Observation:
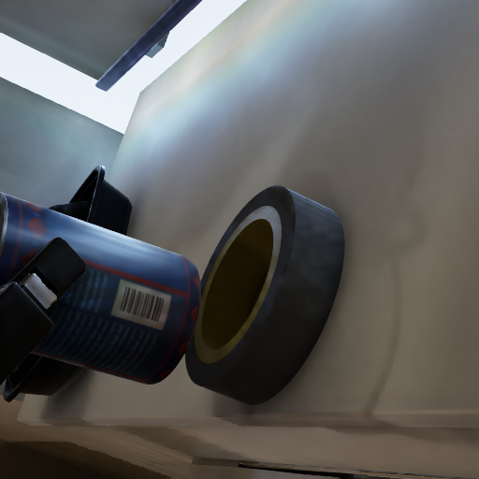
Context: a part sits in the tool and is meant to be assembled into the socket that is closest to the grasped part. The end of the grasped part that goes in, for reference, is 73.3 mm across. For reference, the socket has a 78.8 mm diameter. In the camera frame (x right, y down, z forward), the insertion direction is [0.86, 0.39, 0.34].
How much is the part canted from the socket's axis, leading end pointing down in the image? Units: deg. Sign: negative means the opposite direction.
-4
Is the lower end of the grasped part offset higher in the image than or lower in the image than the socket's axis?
lower
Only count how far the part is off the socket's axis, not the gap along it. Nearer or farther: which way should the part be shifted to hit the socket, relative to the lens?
Nearer
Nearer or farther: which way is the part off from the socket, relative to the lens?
Farther
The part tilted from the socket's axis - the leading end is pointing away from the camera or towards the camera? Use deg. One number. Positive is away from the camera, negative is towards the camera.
9
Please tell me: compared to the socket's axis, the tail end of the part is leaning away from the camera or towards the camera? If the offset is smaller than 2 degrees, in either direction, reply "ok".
towards
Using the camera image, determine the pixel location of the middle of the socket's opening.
(236, 283)
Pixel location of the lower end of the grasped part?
(165, 320)
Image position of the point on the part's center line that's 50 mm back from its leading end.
(85, 294)
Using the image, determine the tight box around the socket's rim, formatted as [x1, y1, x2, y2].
[201, 218, 273, 349]
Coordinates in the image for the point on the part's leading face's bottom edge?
(143, 382)
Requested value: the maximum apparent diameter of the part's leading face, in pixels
133 px
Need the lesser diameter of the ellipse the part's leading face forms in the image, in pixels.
60 px
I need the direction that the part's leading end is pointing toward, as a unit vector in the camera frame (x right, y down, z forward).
[0.82, 0.30, 0.49]
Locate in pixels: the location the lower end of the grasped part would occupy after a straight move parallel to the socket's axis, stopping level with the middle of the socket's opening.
(210, 338)
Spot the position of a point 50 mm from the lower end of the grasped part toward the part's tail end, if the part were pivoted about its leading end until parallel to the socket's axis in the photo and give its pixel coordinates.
(83, 286)
